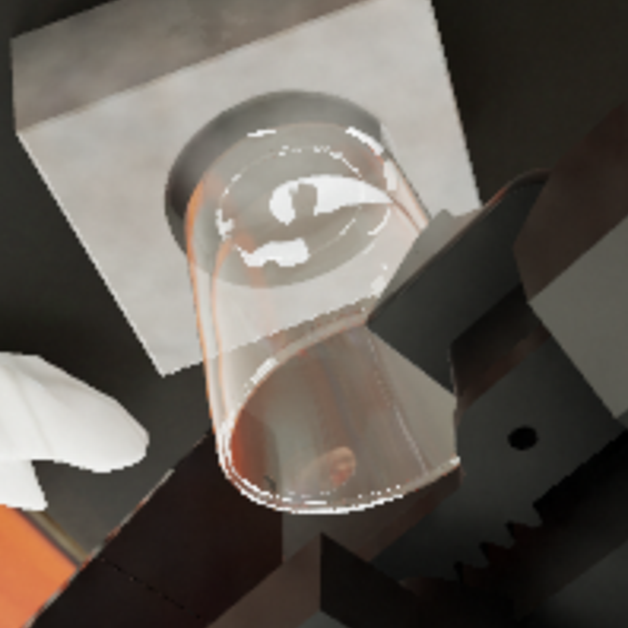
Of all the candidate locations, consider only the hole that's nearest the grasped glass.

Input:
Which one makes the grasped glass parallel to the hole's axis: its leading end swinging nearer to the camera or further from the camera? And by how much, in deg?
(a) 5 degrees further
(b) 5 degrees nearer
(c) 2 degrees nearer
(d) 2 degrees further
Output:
a

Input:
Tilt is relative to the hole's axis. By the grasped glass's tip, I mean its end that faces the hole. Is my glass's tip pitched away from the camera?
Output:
No.

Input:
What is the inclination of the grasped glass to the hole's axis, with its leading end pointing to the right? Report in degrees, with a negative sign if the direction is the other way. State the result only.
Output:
-1

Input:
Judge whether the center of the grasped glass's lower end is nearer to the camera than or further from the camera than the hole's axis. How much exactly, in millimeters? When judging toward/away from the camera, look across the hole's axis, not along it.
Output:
0.4 mm nearer
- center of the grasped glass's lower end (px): (290, 204)
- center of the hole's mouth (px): (284, 195)
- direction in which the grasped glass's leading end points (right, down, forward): [-0.31, -0.67, 0.67]
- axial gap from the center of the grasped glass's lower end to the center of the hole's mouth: 4.2 mm
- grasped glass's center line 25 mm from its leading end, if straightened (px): (317, 281)
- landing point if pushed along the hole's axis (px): (286, 192)
